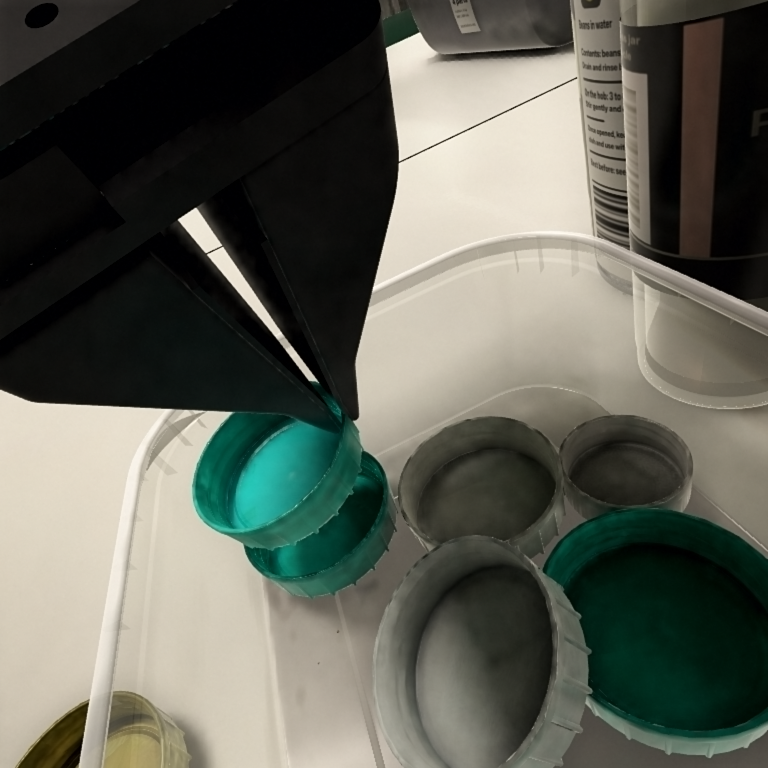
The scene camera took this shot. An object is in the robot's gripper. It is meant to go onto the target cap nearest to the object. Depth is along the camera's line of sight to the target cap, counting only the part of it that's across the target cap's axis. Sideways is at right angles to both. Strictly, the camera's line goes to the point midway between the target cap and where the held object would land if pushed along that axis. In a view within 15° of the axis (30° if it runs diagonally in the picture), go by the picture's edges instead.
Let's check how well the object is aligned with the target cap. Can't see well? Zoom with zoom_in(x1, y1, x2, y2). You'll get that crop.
zoom_in(260, 380, 510, 630)
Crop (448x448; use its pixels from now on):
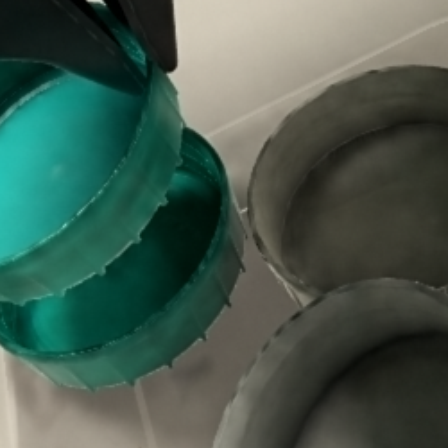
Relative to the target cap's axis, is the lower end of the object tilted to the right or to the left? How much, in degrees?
right, 8°
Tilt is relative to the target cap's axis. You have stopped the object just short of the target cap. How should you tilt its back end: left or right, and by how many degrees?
Right, 8°
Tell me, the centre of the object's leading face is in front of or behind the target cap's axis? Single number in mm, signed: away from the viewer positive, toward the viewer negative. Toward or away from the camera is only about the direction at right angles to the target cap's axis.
0
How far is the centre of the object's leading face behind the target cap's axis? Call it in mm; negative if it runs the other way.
0
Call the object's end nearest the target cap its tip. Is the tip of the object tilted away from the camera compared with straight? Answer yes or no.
yes
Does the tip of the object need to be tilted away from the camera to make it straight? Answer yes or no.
no
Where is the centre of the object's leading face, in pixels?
(59, 169)
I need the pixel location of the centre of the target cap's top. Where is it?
(97, 224)
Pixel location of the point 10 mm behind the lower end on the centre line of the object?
(19, 131)
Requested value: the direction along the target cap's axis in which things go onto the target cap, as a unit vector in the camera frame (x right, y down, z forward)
[0.33, 0.74, 0.59]
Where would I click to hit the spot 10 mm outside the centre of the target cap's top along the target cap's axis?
(68, 181)
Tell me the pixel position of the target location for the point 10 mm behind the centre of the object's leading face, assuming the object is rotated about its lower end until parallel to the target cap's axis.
(26, 121)
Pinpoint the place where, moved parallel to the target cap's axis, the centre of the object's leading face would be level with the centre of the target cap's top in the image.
(96, 223)
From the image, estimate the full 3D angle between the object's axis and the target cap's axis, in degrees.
9°
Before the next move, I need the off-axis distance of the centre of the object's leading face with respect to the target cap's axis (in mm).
0 mm
